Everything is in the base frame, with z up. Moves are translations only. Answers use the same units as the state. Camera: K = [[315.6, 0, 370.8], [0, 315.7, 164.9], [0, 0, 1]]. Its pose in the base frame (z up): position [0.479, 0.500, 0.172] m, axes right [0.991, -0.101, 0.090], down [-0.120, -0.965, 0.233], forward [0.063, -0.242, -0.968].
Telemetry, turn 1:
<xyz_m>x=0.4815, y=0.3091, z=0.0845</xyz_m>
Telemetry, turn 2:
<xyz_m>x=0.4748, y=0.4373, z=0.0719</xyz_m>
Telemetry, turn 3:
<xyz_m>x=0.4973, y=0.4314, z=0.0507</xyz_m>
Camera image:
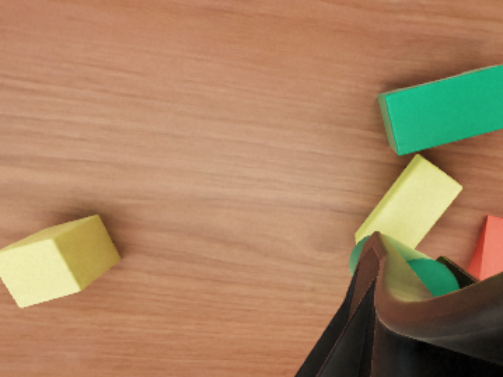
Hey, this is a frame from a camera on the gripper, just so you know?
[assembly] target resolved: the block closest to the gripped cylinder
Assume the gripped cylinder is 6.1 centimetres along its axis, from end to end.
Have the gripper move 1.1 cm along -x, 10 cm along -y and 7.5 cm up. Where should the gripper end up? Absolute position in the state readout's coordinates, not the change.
x=0.4863, y=0.3314, z=0.1257
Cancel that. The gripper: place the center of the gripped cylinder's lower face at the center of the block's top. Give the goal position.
x=0.5179, y=0.4497, z=0.0413
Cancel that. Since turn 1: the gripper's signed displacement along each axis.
x=0.0158, y=0.1223, z=-0.0338
